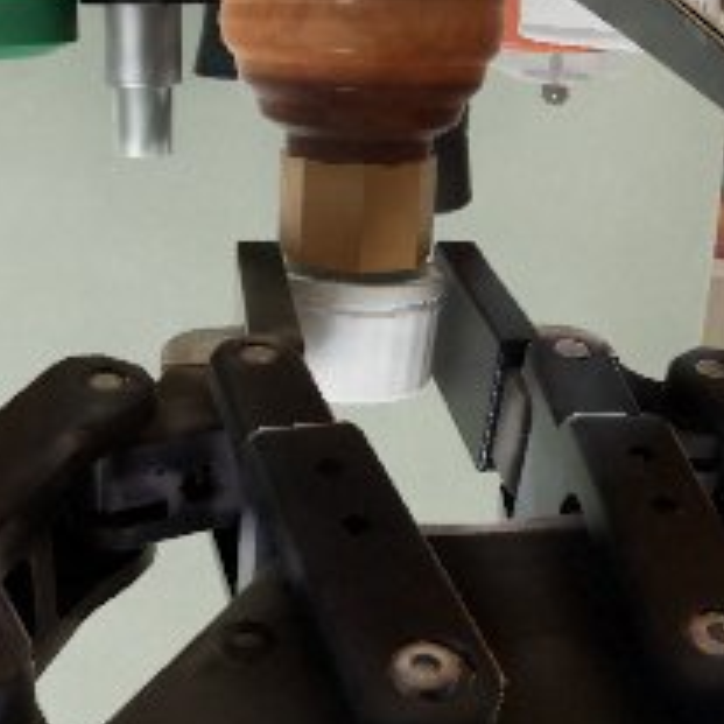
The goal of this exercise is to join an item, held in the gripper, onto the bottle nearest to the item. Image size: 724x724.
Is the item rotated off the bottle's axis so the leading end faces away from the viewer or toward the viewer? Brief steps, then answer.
Leading end at [354, 266]
10 mm back along its center line: [351, 325]
If it were straight, that would be at [351, 324]
The difference has a component of 1.2 px toward the viewer
At about 1.89 px/mm, that's 1.2 / 1.89 = 0.6 mm
Its tail end leans asin(0.6 / 10) = 3° that way, so its leading end points away from the viewer
Answer: Away
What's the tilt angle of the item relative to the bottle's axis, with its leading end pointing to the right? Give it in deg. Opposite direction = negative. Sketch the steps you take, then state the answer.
Leading end at [354, 266]
10 mm back along its center line: [351, 325]
If it were straight, that would be at [351, 324]
The difference has a component of 0.2 px to the left
At about 5.98 px/mm, that's 0.2 / 5.98 = 0.0 mm
Its tail end leans asin(0.0 / 10) = 0° that way
Answer: 0
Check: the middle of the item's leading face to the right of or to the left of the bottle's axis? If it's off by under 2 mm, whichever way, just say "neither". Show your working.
Leading end at [354, 266], bottle at [354, 252]
Gap along the axis ≈ 3.1 mm
Pushed straight on, it lands at [355, 247]
Its miss has a component of 0.3 px to the right
Scale that way ≈ 6.16 px/mm
Offset = 0.3 / 6.16 = 0.0 mm
Answer: neither
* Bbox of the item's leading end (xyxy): [263, 248, 445, 286]
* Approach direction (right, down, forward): [-0.01, -0.97, -0.26]
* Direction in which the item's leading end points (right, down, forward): [0.01, -0.98, -0.20]
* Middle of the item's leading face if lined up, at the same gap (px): [354, 271]
